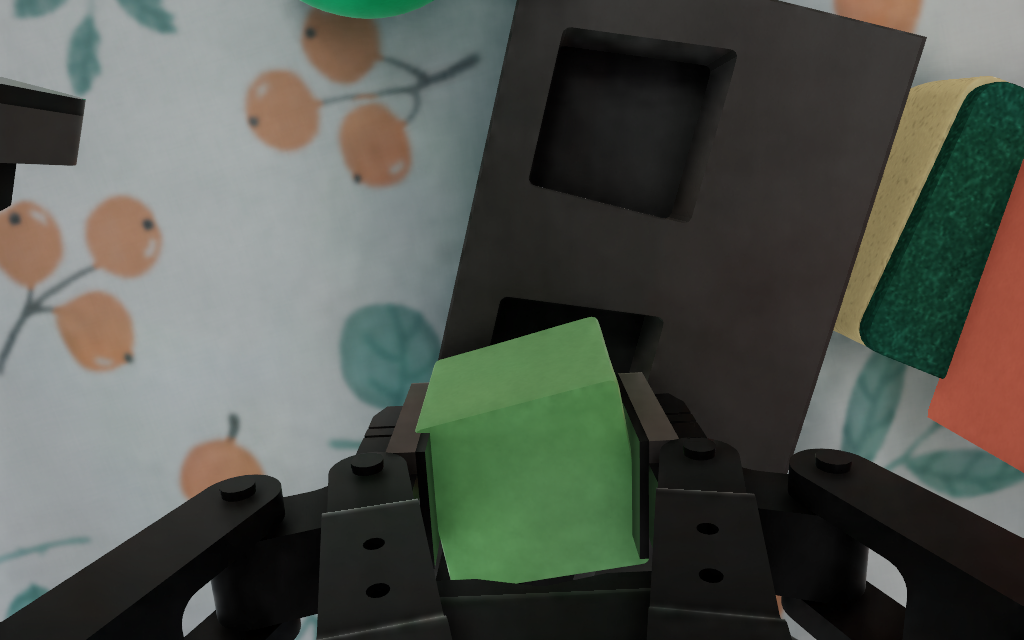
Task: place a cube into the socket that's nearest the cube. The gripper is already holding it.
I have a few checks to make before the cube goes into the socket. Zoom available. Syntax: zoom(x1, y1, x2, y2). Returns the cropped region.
zoom(280, 160, 760, 640)
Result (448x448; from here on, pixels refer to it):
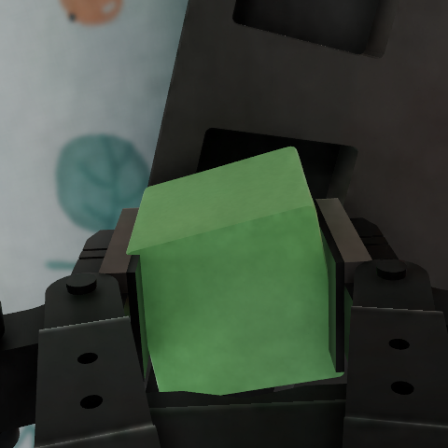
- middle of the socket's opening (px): [266, 204]
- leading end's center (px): [232, 231]
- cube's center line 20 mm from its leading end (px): [235, 266]
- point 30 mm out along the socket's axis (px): [275, 241]
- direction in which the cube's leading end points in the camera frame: [-0.01, -0.26, 0.96]
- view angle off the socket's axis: 16 degrees
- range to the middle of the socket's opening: 17.6 cm
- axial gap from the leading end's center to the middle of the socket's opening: 8 mm
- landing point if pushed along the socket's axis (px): [231, 222]
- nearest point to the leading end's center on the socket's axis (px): [268, 212]
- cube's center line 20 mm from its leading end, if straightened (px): [233, 260]

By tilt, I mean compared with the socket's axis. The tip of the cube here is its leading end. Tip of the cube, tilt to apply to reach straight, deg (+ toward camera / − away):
-5°

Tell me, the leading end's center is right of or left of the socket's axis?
left

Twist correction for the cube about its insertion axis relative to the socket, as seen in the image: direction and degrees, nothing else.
clockwise 24°

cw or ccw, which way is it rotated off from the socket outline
ccw

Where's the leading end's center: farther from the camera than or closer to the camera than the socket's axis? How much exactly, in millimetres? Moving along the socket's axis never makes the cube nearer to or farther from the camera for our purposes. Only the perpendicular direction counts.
4 mm farther

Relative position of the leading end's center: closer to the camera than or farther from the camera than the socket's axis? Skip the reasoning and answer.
farther

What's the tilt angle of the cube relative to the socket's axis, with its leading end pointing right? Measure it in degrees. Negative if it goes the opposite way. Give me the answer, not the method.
0
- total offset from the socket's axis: 10 mm
